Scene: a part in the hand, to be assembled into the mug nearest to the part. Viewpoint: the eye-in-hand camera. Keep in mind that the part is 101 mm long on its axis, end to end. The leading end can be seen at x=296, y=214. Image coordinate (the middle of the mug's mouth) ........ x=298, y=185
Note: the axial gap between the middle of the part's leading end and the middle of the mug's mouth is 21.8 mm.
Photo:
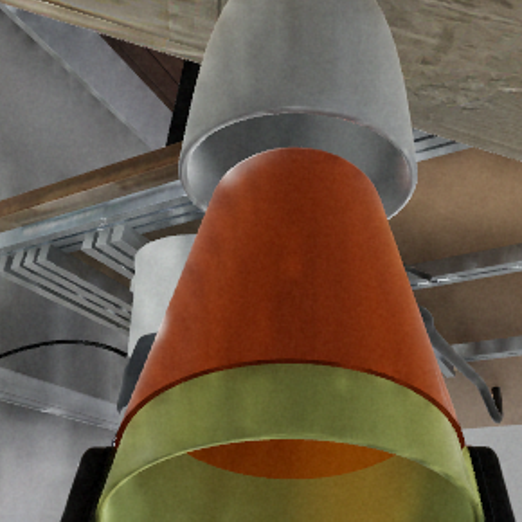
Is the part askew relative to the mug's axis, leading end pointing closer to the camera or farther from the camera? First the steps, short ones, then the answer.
If it were straight, the part would be seen about 60° from end-on
It's seen about 40° from end-on
Its back end leans 60 - 40 = 20° closer to the camera, so its leading end points farther from the camera
Answer: farther
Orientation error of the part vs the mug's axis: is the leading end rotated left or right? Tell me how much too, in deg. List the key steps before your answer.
Leading end at x=296, y=214
50 mm back along its center line: x=293, y=331
If it were straight, that would be at x=291, y=360
The difference has a component of 1.6 px right
At about 3.49 px/mm, that's 1.6 / 3.49 = 0.5 mm
Its back end leans asin(0.5 / 50) = 1° that way, so its leading end points left
Answer: left, 1 deg
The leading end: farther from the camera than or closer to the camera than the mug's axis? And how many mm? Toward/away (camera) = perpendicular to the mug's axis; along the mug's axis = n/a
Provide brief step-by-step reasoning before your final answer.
Leading end at x=296, y=214, mug at x=298, y=185
Gap along the axis ≈ 21.8 mm
Pushed straight in, it lands at x=297, y=163
Its miss has a component of 21.9 px closer to the camera
Scale that way ≈ 1.47 px/mm
Offset = 21.9 / 1.47 = 14.9 mm
Answer: closer, 14.9 mm
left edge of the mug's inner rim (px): x=186, y=182
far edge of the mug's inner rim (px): x=296, y=238
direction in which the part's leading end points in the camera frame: [-0.01, -0.57, 0.82]
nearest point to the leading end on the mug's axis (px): x=296, y=235
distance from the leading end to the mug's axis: 14.9 mm
